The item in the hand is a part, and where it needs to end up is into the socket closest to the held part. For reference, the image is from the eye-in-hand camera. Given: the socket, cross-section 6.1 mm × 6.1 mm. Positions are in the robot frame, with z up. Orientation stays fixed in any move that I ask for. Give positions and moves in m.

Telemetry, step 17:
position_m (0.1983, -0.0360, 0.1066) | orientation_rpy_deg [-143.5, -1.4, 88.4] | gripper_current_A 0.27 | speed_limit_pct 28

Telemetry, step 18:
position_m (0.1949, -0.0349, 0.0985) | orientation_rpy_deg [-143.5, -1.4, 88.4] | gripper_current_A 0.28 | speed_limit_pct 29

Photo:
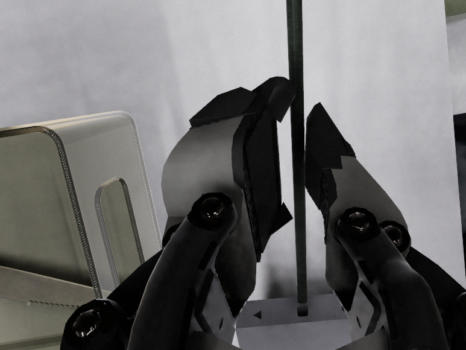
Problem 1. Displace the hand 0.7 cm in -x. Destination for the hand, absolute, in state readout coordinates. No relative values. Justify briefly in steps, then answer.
Now at (0.1949, -0.0349, 0.0985)
Move by (-0.0070, 0.0000, 0.0000)
x: 0.1949 - 0.0070 = 0.1879
y: -0.0349 + 0.0000 = -0.0349
z: 0.0985 + 0.0000 = 0.0985
Answer: (0.1879, -0.0349, 0.0985)
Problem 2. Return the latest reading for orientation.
[-143.5, -1.4, 88.4]
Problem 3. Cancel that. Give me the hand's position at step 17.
(0.1983, -0.0360, 0.1066)
